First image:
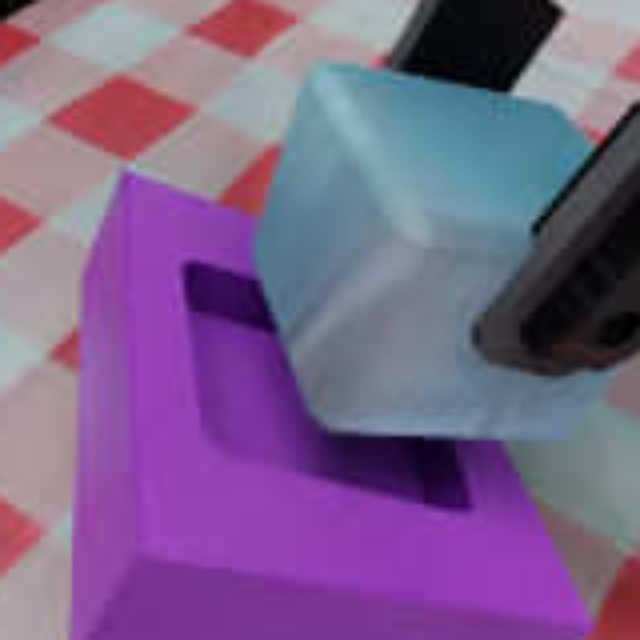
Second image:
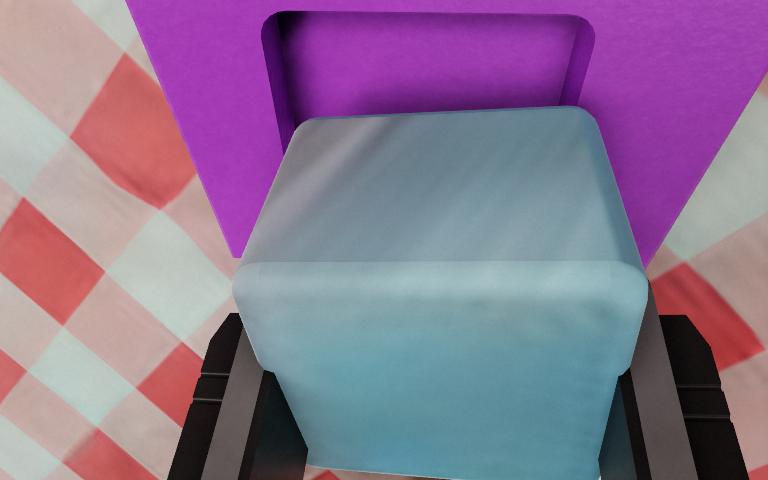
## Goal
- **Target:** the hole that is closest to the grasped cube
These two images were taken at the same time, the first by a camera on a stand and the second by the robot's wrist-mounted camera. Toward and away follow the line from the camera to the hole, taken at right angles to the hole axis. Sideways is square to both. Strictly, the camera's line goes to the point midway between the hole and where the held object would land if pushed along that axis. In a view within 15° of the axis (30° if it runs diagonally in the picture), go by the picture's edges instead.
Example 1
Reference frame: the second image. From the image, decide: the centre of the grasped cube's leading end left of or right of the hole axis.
Right

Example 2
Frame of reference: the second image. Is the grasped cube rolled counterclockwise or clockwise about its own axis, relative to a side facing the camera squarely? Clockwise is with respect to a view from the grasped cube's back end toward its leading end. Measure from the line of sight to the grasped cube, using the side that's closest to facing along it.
Counterclockwise

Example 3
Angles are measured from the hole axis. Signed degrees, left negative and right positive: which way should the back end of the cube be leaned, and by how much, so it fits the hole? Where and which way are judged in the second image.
+2°

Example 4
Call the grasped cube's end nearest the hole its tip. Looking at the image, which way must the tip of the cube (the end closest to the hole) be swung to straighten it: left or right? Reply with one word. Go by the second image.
left

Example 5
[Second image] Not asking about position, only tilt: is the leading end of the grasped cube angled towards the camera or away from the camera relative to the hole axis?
Away

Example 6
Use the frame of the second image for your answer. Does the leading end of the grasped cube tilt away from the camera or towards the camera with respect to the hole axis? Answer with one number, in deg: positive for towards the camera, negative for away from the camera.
-10

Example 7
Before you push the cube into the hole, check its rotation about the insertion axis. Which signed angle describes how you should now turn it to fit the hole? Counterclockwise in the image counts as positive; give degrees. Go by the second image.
-6°

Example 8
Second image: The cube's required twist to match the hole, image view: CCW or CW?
CW

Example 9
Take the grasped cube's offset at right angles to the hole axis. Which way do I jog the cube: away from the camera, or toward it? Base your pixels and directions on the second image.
toward
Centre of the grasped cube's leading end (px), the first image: (402, 342)
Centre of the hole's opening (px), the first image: (327, 379)
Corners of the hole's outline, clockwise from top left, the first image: (179, 252), (407, 327), (492, 520), (205, 456)
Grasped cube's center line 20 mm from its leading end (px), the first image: (448, 255)
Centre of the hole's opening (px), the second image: (419, 146)
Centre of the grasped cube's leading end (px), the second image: (444, 226)
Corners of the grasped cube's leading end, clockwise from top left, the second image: (286, 114), (601, 99), (567, 313), (337, 311)
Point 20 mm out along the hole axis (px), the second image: (416, 229)
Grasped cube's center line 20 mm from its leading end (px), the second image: (440, 303)
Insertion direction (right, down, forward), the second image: [0.07, -0.80, 0.60]
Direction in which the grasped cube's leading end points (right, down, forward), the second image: [0.11, -0.67, 0.73]
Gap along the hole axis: 9 mm
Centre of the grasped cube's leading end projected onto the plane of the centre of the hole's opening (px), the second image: (444, 191)
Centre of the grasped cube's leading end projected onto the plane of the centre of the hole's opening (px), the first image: (377, 376)

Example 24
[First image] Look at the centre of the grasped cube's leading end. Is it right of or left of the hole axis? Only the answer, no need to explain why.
Right

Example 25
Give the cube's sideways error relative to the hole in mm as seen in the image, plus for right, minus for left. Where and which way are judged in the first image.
+7 mm
